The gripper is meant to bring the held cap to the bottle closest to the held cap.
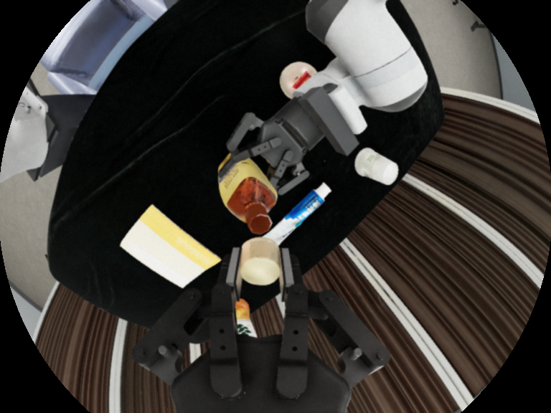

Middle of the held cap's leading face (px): (260, 250)

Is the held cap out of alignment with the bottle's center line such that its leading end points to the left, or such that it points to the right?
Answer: Right
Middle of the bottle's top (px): (260, 224)

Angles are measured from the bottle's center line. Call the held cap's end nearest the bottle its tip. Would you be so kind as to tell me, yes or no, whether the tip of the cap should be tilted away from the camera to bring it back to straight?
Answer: No

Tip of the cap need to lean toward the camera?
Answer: Yes
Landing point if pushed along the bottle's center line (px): (251, 226)
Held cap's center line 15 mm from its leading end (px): (260, 263)
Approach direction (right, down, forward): [-0.29, -0.47, 0.84]
